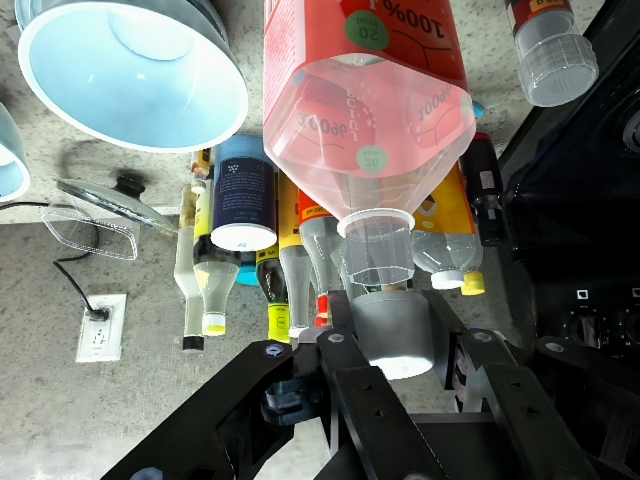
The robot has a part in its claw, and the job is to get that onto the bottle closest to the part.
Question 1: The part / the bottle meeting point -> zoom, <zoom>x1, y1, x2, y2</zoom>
<zoom>300, 250, 460, 410</zoom>
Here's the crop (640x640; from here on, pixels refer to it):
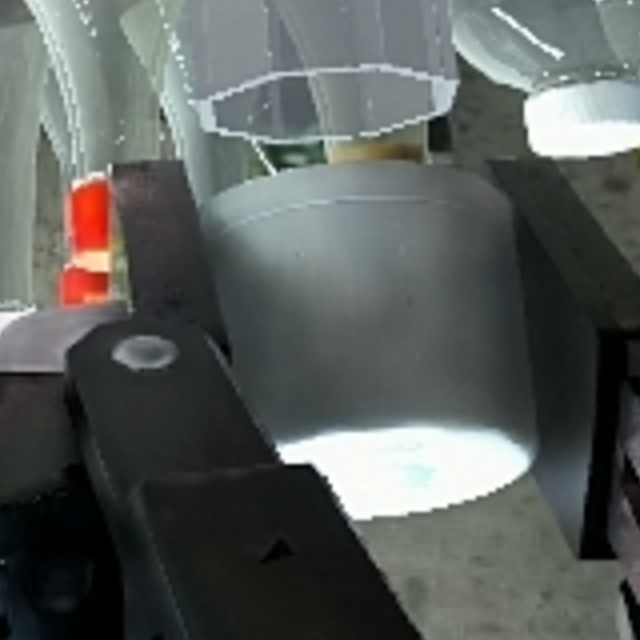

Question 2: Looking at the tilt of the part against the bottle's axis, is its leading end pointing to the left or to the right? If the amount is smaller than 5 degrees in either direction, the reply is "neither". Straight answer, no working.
neither

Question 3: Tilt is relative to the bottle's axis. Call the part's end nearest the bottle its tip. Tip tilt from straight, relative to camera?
11° away from the camera.

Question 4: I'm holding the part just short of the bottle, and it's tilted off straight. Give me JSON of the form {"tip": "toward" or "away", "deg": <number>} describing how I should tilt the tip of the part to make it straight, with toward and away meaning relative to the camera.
{"tip": "toward", "deg": 11}

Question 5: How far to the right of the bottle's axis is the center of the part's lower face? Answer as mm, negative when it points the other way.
0.2

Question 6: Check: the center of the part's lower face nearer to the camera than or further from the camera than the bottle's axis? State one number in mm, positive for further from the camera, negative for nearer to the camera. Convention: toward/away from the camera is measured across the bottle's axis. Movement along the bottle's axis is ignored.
-0.2

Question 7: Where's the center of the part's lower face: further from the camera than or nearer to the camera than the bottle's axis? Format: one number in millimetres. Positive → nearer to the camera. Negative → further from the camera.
0.2
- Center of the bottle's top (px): [325, 107]
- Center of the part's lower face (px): [341, 232]
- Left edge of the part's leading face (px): [174, 250]
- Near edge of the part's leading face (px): [332, 159]
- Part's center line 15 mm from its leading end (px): [361, 383]
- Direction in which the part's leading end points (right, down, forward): [-0.04, -0.83, 0.55]
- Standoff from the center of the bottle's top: 12.8 mm
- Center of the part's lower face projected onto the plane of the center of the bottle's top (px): [327, 106]
